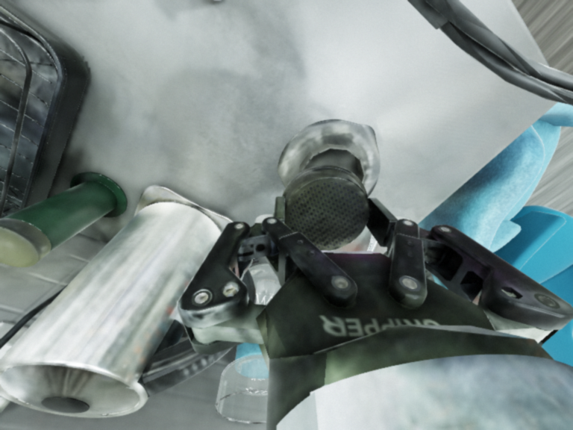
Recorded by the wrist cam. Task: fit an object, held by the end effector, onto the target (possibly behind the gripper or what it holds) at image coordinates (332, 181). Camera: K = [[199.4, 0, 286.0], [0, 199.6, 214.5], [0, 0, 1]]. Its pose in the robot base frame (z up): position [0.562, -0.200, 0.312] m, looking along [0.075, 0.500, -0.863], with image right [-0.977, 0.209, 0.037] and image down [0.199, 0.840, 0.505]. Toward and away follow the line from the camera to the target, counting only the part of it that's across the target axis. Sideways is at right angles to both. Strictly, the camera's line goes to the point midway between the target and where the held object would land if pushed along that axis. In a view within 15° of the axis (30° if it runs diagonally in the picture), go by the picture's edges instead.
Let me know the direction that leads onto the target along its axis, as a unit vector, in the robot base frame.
[0.00, 0.00, -1.00]
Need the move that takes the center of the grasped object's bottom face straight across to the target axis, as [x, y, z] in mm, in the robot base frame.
[-15.4, -10.4, 0.0]
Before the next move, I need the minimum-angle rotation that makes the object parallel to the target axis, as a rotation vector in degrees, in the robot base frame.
[-1, -1, 0]
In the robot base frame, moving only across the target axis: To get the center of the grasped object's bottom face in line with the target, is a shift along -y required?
yes
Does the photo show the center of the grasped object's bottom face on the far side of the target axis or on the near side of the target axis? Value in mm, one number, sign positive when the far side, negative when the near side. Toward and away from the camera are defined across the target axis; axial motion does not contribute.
5.1
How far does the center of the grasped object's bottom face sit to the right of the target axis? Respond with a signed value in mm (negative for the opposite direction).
-17.8
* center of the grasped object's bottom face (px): [322, 207]
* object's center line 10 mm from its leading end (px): [324, 212]
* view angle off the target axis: 25°
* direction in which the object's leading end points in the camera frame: [-0.01, -0.50, 0.87]
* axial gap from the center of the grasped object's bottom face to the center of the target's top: 27.3 mm
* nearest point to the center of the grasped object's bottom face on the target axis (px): [339, 192]
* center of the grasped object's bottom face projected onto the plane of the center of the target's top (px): [317, 194]
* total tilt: 2°
